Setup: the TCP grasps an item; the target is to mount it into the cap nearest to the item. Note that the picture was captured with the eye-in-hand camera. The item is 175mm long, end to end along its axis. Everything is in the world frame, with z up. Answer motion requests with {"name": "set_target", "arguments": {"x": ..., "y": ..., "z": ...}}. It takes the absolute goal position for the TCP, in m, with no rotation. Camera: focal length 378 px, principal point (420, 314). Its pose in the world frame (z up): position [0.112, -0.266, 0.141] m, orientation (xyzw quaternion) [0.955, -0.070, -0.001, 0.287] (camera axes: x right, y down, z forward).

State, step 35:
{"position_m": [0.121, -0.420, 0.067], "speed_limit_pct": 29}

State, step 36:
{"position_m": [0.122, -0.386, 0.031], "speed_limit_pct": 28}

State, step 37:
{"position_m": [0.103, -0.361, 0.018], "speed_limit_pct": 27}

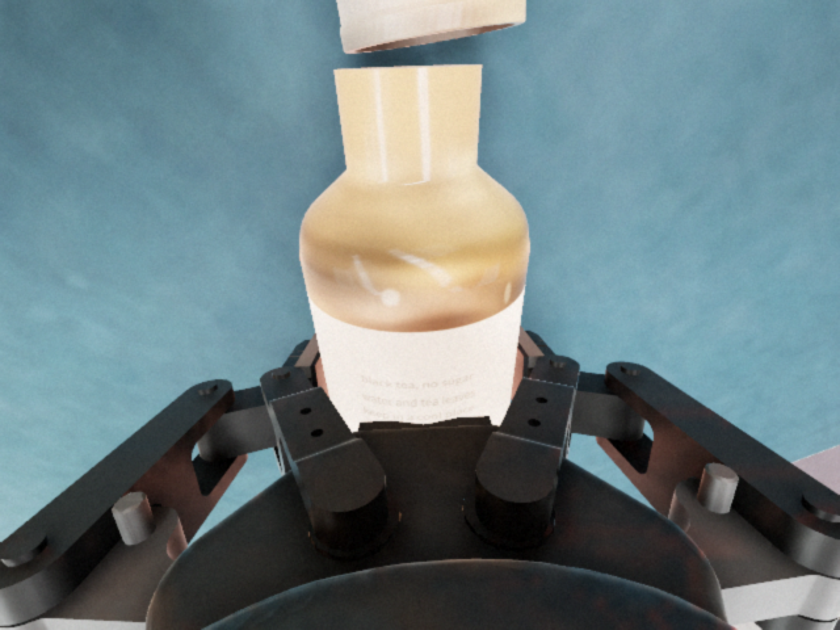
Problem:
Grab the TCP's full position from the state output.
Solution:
[0.103, -0.361, 0.018]
